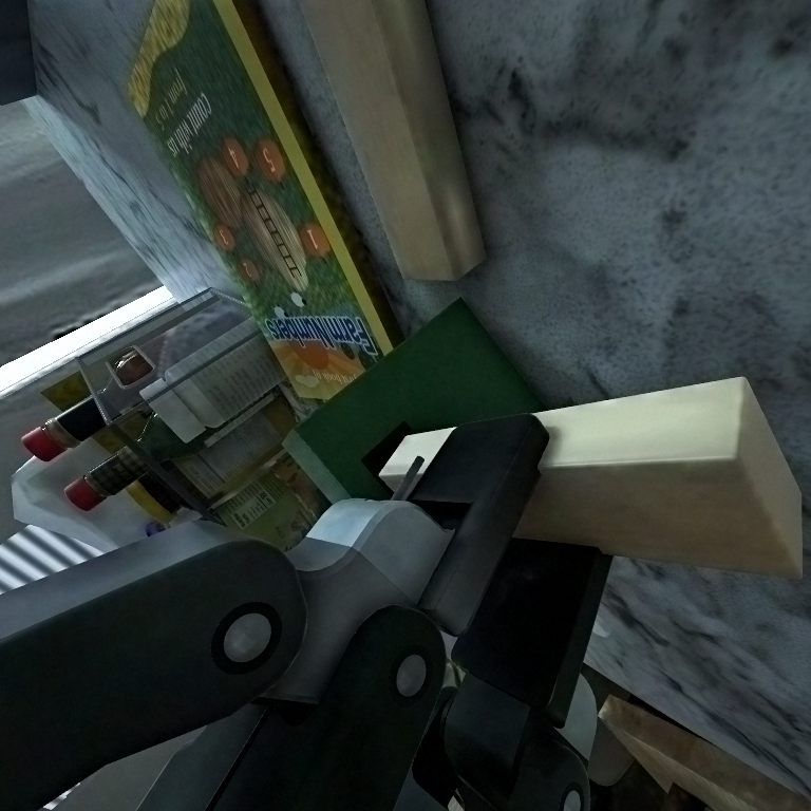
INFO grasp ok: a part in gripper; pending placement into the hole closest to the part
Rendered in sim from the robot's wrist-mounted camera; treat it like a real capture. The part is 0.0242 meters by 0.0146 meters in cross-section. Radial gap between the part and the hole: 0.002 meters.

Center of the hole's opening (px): [412, 475]
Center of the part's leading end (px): [419, 483]
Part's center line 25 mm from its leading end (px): [486, 482]
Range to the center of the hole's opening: 12.3 cm
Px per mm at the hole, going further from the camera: 3.1
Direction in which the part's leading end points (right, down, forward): [-0.59, 0.16, 0.79]
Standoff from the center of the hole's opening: 9 mm
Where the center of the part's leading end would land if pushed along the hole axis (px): [408, 484]
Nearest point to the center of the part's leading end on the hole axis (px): [424, 474]
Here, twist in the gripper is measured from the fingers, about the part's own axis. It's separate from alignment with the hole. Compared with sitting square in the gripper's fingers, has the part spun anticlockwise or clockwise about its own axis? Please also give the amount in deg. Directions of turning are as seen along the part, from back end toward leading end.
Anticlockwise, 1 deg
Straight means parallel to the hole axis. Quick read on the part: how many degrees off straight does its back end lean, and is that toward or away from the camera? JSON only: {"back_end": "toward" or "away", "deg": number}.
{"back_end": "away", "deg": 15}
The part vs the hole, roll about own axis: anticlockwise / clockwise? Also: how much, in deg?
Anticlockwise, 8 deg
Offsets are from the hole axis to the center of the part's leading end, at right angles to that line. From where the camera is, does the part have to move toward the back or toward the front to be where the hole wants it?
back
